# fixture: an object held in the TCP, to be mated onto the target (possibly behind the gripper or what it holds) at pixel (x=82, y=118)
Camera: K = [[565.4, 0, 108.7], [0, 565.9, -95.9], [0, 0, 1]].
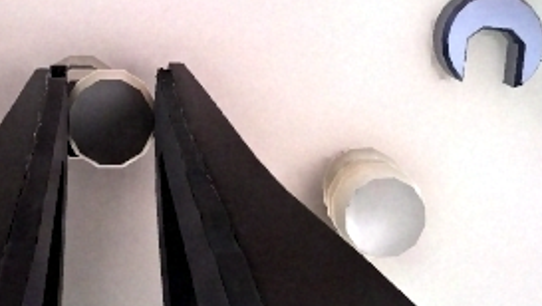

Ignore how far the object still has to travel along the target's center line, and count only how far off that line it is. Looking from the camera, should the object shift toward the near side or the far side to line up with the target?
Far side
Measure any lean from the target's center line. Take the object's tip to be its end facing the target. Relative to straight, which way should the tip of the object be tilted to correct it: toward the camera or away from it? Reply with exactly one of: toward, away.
toward
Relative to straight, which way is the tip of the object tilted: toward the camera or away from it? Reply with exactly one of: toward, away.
away
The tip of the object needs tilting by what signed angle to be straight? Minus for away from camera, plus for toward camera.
+5°
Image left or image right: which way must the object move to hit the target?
Image left
